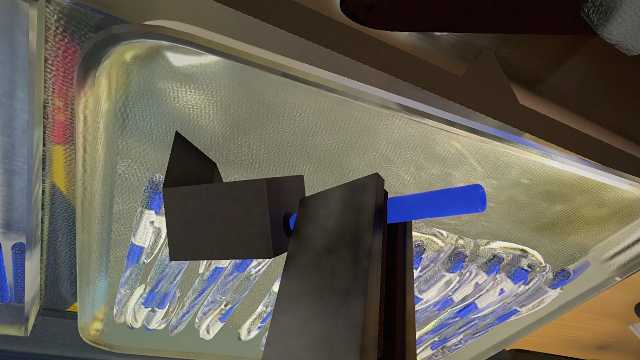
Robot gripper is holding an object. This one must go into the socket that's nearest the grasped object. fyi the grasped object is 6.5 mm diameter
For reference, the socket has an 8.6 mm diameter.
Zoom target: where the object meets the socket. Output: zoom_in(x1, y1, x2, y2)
zoom_in(230, 170, 330, 270)
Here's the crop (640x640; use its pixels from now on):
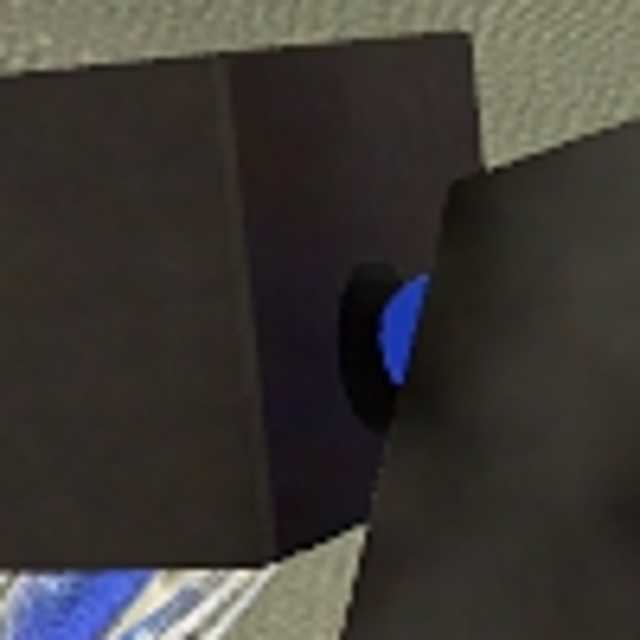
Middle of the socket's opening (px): [378, 344]
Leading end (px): [407, 342]
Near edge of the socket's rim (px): [337, 347]
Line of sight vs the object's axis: 48°
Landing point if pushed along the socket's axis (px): [340, 346]

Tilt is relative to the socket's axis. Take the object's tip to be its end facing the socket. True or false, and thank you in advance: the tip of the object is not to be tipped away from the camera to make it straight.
True

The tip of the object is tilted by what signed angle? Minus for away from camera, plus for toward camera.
-16°

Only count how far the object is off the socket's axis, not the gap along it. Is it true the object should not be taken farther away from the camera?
No

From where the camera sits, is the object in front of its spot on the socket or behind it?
in front
